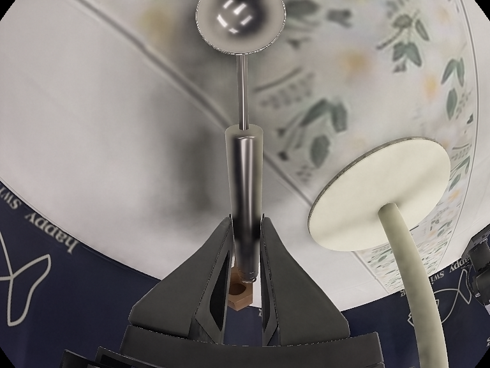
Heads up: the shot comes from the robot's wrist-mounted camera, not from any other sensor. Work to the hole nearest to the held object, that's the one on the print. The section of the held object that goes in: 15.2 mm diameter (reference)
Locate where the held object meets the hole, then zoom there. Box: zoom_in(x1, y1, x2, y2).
zoom_in(190, 230, 290, 330)
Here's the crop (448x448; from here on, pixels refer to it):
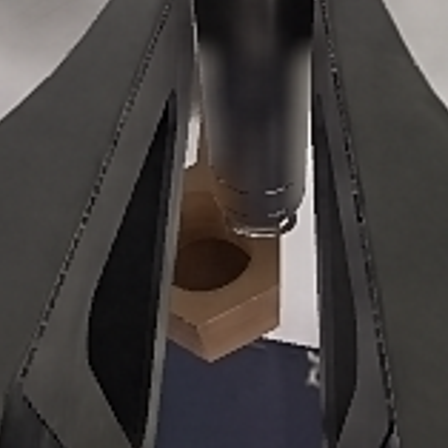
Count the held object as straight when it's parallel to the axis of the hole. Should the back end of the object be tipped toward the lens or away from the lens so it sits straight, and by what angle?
Toward the lens, 10°
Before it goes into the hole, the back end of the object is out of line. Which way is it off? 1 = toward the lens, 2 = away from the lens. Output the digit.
2
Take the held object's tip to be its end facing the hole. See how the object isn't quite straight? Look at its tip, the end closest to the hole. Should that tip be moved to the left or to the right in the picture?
Right
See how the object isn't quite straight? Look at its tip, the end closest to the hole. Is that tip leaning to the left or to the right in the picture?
Left
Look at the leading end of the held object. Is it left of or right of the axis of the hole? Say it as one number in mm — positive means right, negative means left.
10.8
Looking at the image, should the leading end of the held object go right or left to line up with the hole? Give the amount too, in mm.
Left, 10.8 mm
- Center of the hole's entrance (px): [200, 240]
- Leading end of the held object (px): [260, 235]
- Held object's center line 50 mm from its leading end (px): [255, 68]
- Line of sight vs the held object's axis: 27°
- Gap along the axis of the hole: 0.3 mm
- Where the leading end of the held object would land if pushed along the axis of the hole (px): [260, 235]
